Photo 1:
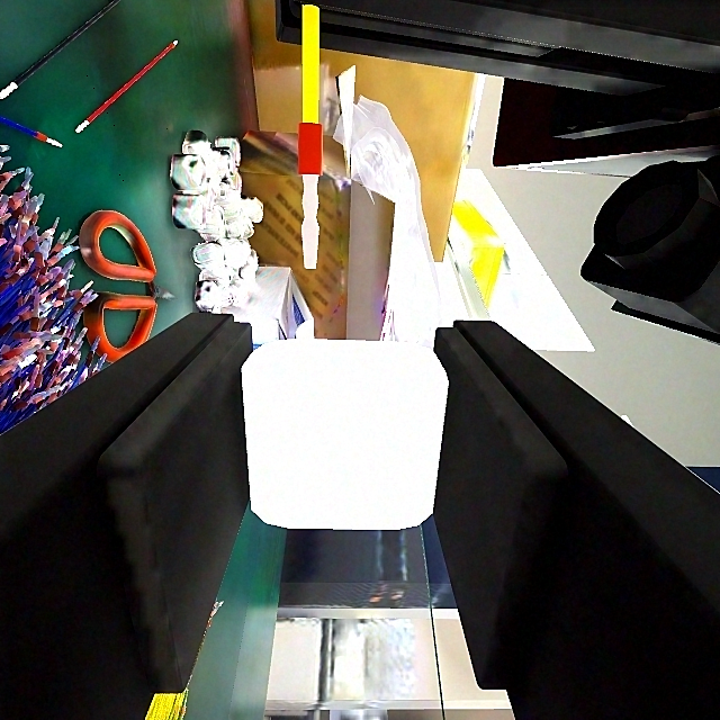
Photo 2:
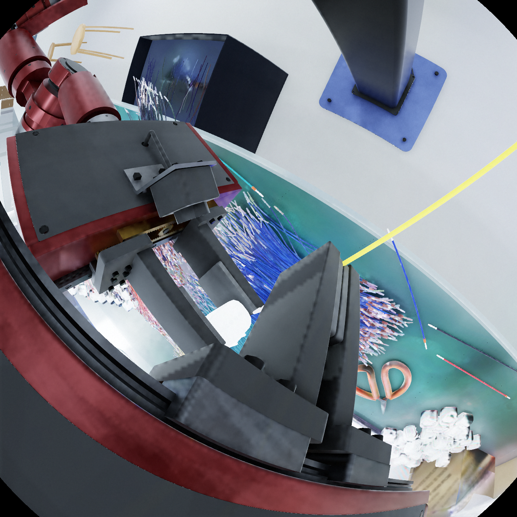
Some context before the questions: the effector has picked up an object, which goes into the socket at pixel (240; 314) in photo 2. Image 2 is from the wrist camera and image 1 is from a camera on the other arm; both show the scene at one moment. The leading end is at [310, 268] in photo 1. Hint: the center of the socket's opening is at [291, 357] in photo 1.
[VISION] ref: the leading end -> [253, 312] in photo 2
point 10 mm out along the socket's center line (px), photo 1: [289, 289]
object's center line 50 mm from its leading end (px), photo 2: [331, 270]
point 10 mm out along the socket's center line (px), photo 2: [250, 308]
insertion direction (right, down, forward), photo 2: [-0.63, 0.47, 0.62]
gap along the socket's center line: 12.7 mm
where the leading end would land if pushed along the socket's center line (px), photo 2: [239, 319]
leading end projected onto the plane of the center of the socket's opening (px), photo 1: [310, 353]
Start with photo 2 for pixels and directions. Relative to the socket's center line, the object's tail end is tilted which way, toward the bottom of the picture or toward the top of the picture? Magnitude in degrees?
up, 0.6°
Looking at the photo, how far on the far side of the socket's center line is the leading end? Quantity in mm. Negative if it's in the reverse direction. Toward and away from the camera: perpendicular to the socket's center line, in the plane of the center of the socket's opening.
-2.1
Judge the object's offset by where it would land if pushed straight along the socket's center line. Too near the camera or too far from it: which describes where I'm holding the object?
Too near the camera.
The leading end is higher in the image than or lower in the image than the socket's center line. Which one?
lower
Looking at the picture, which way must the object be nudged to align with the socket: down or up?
Up
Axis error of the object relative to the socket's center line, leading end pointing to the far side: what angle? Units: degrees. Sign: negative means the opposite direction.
0.8
